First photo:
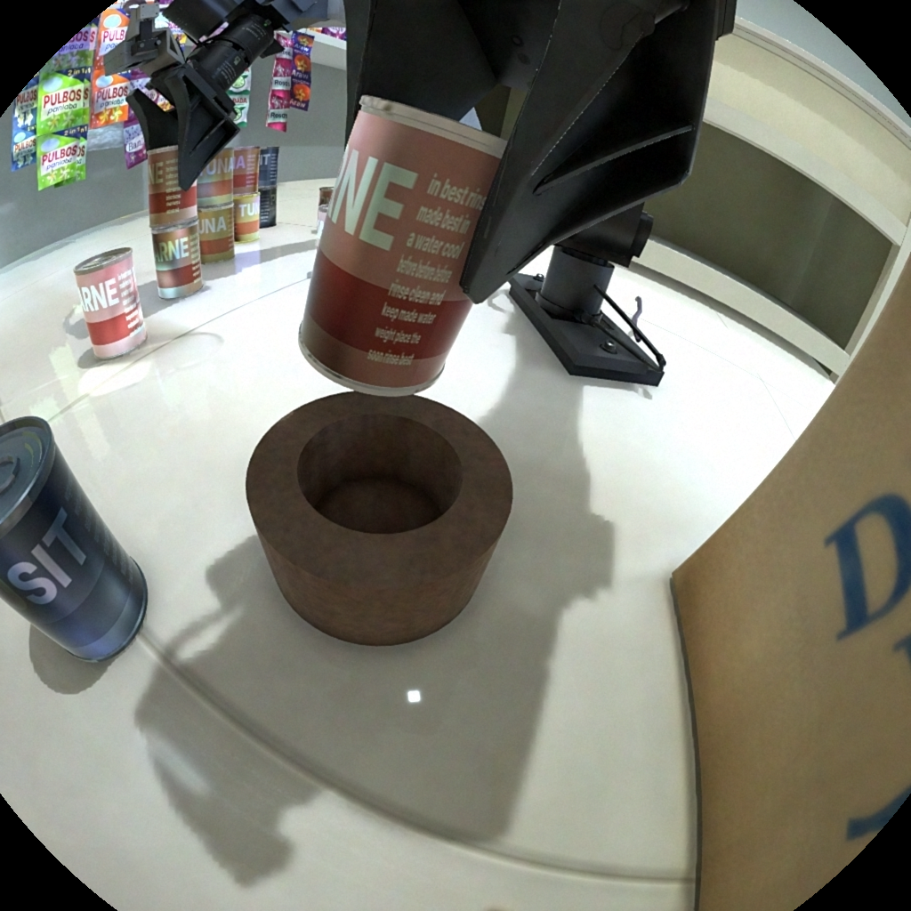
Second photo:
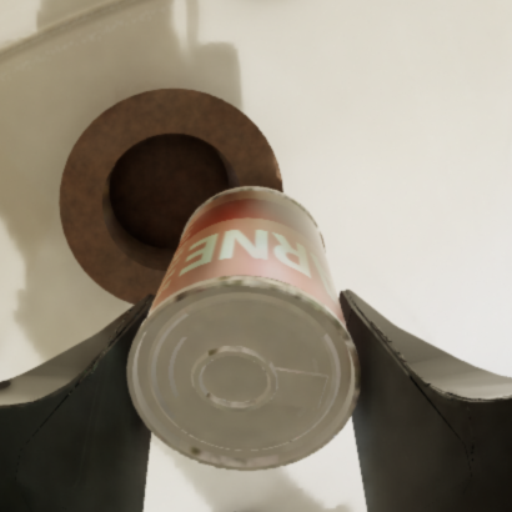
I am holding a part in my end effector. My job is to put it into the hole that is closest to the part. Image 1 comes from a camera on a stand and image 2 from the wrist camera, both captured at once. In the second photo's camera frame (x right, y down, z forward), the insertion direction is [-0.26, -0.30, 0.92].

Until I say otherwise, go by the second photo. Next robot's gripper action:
Swing the part's back end 13 degrees right and 4 degrees up in the image, pivoting on its leading end. Move the part 26.8 mm left and 16.1 mm up in the image. Then slide it straight in.
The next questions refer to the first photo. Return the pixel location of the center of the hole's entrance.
(380, 465)
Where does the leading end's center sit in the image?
(372, 345)
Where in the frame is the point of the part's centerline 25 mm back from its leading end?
(392, 284)
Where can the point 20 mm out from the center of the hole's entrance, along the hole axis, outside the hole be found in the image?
(383, 418)
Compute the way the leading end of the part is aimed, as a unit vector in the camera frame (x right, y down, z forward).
[-0.37, 0.62, 0.69]
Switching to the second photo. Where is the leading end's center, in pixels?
(251, 257)
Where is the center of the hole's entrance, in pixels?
(172, 204)
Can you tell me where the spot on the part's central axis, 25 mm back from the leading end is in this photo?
(250, 286)
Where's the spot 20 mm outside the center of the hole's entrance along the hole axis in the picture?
(174, 214)
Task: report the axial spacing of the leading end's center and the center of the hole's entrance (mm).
28.8
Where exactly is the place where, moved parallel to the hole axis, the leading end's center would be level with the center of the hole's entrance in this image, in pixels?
(238, 237)
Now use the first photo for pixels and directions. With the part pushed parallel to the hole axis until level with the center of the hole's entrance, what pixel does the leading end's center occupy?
(368, 409)
